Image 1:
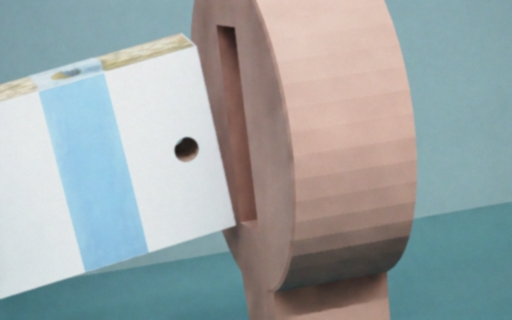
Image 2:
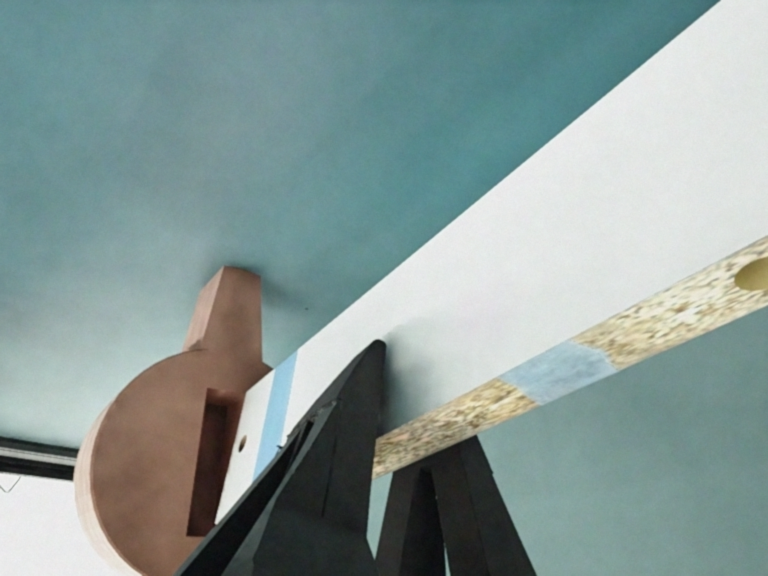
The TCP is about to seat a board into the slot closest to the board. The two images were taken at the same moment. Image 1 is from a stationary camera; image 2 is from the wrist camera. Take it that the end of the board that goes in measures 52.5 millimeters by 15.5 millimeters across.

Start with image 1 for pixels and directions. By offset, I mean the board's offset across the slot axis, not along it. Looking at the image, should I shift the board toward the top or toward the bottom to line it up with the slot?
Shift it toward the bottom of the image.

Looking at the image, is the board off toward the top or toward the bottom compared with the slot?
It's off toward the top of the image.

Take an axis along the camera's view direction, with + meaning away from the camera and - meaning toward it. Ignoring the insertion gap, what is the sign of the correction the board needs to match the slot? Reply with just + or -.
-

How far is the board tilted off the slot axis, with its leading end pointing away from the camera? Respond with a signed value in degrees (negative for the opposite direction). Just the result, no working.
-3

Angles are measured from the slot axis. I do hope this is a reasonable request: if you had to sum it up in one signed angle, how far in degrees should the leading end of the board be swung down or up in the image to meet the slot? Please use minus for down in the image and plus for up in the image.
-8°

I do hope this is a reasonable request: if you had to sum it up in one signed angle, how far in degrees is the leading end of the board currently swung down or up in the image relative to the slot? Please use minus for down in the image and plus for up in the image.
+8°

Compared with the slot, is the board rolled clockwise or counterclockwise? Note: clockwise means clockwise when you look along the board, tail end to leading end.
clockwise
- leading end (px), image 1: (209, 129)
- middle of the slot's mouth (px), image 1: (237, 127)
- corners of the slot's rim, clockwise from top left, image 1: (216, 24), (234, 27), (259, 232), (240, 222)
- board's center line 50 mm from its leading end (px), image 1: (32, 182)
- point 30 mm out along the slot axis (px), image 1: (129, 144)
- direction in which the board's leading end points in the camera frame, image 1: [0.93, -0.28, 0.22]
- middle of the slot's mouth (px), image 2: (219, 459)
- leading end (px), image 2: (250, 458)
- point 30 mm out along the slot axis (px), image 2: (250, 447)
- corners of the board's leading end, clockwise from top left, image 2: (246, 392), (279, 404), (254, 533), (215, 523)
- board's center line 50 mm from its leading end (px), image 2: (316, 415)
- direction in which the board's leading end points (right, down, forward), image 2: [-0.60, 0.48, 0.64]
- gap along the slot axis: 5 mm
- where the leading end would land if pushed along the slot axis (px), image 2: (244, 460)
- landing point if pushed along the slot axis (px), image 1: (227, 126)

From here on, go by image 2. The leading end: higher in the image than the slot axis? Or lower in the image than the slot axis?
lower

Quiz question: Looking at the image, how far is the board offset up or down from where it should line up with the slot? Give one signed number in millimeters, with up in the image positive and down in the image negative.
-4 mm

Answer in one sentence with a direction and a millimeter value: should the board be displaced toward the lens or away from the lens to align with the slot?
It should be displaced 10 mm toward the lens.

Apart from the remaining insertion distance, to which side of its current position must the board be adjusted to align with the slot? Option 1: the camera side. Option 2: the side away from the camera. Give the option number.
1
